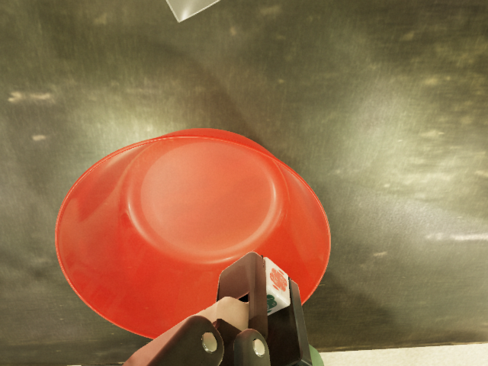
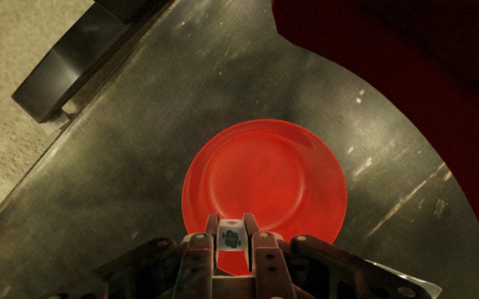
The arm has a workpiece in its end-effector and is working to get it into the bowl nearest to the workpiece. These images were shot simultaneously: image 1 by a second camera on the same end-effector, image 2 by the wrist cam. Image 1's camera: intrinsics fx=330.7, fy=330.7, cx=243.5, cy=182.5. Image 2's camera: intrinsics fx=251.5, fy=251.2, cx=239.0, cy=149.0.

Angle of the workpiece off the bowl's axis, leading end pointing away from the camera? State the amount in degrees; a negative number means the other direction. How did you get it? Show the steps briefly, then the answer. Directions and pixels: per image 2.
If it were straight, the workpiece would be seen about 27° from end-on
It's seen about 20° from end-on
Its back end leans 27 - 20 = 7° closer to the camera, so its leading end points farther from the camera
Answer: 7
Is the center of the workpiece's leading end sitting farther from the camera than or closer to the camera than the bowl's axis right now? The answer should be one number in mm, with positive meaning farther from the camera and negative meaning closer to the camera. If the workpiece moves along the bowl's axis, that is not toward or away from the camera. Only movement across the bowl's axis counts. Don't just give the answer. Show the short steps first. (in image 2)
Image 2: leading end at (231,230), bowl at (265,203)
Image 1: leading end at (263,272), bowl at (196,261)
Let g be the gap along the axis, d the offset away from image 2's camera, and s the offset to the right in image 2
s ≈ -27.2 mm
In image 2 it looks 8.1 mm out along the axis: 0.39 g + 0.91 d + 0.18 s = 8.1
In image 1 it looks 2.4 mm out along the axis: 0.69 g - 0.65 d - 0.31 s = 2.4
Solving: g = 3.4 mm, d = 12.8 mm
Answer: 12.8
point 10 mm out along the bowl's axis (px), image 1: (194,277)
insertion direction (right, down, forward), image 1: [-0.04, -0.50, 0.86]
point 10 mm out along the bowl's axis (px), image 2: (267,209)
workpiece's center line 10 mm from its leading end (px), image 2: (231,235)
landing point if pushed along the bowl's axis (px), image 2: (231,227)
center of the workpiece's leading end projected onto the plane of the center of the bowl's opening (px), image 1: (263,267)
